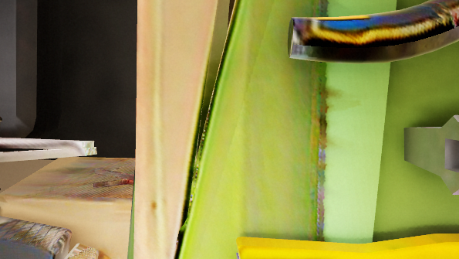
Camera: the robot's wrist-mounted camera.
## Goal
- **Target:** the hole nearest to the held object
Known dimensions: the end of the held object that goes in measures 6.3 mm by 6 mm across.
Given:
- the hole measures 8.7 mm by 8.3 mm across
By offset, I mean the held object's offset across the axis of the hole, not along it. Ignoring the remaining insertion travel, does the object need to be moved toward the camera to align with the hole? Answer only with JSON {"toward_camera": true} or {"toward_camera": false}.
{"toward_camera": true}
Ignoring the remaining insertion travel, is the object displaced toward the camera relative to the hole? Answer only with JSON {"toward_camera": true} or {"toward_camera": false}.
{"toward_camera": false}
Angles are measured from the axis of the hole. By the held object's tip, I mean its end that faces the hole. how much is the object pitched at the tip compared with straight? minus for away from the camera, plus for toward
+20°
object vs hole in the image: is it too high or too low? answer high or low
high
